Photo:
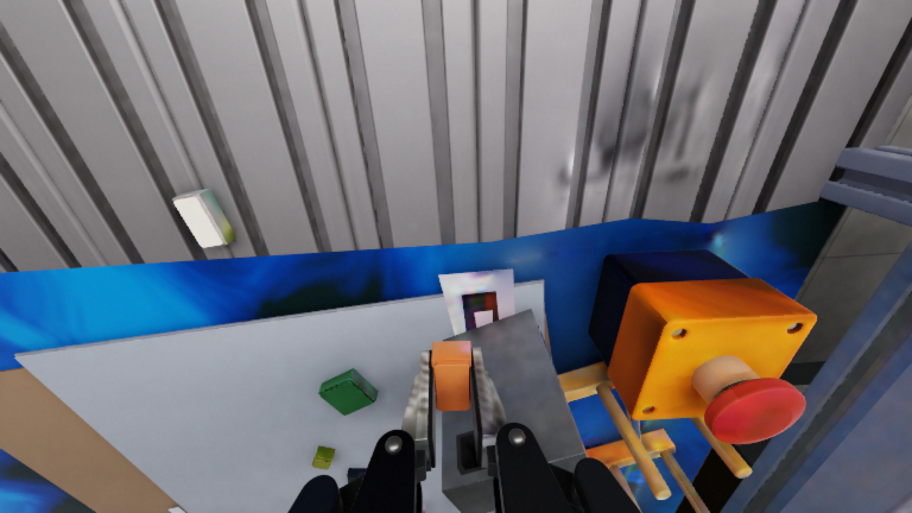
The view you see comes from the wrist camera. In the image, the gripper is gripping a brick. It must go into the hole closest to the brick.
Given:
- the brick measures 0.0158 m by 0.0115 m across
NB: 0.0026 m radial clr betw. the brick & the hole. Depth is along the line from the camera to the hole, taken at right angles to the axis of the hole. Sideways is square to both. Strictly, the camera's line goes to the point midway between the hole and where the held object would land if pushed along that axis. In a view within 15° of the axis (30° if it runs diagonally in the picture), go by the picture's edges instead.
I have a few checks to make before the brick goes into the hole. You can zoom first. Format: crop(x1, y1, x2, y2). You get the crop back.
crop(330, 303, 540, 513)
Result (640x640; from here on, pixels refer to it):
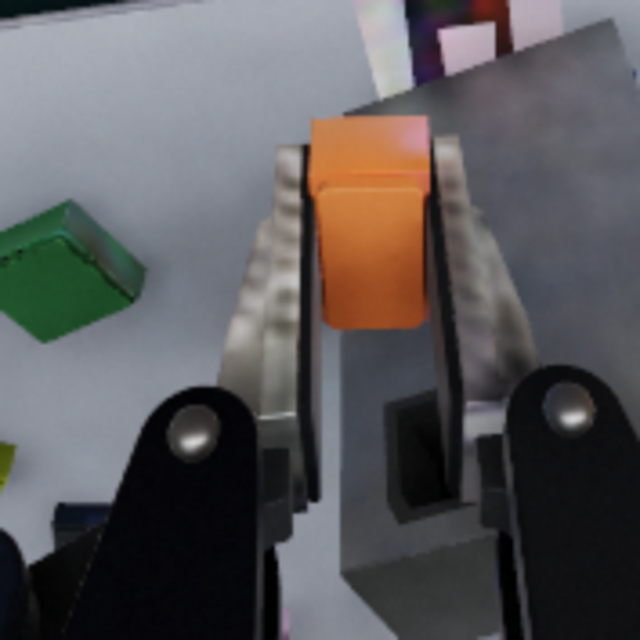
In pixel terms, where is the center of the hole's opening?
[456, 442]
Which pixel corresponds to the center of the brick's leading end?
[374, 298]
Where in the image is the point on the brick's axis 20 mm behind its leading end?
[371, 208]
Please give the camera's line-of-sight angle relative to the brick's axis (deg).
34.4
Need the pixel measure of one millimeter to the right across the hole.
6.4
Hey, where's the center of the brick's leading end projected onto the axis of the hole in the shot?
[363, 311]
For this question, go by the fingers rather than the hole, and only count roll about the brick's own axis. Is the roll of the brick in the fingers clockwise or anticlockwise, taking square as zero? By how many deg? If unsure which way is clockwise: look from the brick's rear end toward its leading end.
2.1 deg clockwise
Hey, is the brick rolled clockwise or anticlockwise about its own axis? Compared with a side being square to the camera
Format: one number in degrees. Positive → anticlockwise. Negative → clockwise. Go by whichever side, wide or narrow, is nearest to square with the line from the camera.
-1.4
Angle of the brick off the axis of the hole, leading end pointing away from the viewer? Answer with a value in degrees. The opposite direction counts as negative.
13.6
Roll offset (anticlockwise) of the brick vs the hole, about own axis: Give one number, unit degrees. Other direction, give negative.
-1.4
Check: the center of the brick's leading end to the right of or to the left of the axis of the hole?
Right
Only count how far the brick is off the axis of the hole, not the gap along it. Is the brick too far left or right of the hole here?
right
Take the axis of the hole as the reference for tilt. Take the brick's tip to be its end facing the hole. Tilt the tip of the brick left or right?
Right
